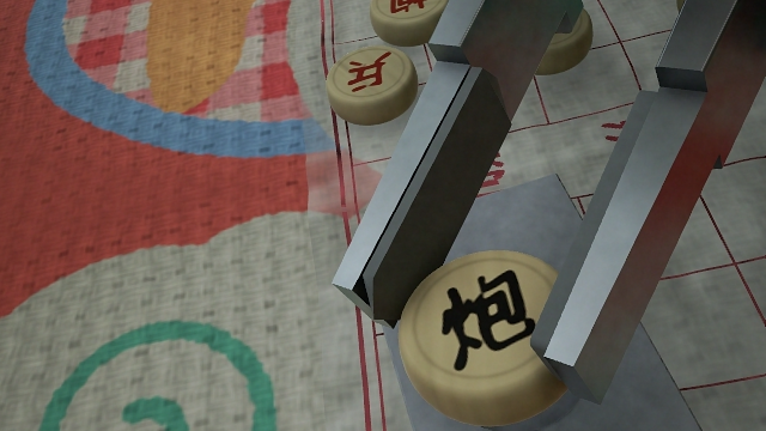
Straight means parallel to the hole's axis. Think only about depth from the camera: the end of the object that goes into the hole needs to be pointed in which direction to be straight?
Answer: Away from the camera

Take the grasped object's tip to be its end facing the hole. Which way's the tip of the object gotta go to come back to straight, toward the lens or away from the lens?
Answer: Away

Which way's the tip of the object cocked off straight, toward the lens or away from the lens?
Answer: Toward

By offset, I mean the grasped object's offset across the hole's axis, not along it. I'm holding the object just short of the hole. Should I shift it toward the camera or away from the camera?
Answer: I should shift it away from the camera.

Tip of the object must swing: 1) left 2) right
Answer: 1

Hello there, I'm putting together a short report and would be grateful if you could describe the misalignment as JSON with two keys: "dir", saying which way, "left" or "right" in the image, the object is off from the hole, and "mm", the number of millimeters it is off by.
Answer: {"dir": "left", "mm": 2.2}

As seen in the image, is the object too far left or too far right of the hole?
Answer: Too far left
